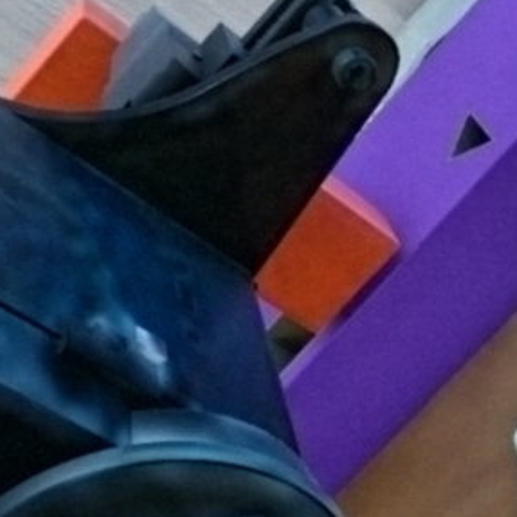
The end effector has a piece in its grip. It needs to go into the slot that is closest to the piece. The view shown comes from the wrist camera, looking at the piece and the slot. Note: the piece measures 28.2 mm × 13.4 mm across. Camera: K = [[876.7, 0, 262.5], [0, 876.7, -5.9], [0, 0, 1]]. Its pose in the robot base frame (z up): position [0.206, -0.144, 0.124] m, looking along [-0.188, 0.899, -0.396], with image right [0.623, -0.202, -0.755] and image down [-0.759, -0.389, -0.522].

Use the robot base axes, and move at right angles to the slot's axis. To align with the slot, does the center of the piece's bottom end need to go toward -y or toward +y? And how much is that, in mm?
+y, 6.1 mm

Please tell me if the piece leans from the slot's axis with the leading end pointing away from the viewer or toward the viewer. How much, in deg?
toward, 2°

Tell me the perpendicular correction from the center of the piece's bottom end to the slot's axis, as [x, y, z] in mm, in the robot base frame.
[-18.9, 6.1, 0.0]

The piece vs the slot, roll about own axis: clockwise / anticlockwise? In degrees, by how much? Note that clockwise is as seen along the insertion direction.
anticlockwise, 3°

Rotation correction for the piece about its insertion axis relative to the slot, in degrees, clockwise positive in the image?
+3

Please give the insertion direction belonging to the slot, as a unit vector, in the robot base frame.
[0.00, 0.00, -1.00]

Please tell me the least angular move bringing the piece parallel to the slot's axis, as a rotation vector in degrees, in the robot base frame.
[4, -3, 0]

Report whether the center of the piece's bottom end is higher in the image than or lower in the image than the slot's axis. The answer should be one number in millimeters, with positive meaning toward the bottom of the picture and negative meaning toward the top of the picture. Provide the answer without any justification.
-13.8

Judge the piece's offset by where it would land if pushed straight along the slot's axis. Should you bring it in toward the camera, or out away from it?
Out away from it

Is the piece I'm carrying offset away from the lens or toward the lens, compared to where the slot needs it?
It's offset toward the lens.

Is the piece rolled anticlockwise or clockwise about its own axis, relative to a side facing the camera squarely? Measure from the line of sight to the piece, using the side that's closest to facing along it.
clockwise
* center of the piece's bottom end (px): x=350, y=272
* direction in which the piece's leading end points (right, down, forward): [0.73, 0.59, 0.35]
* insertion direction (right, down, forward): [0.76, 0.52, 0.40]
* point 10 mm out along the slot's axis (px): x=273, y=301
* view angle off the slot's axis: 54°
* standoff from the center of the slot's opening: 4.1 mm
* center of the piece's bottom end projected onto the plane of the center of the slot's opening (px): x=363, y=279
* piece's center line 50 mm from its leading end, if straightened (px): x=176, y=176
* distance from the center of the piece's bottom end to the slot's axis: 19.9 mm
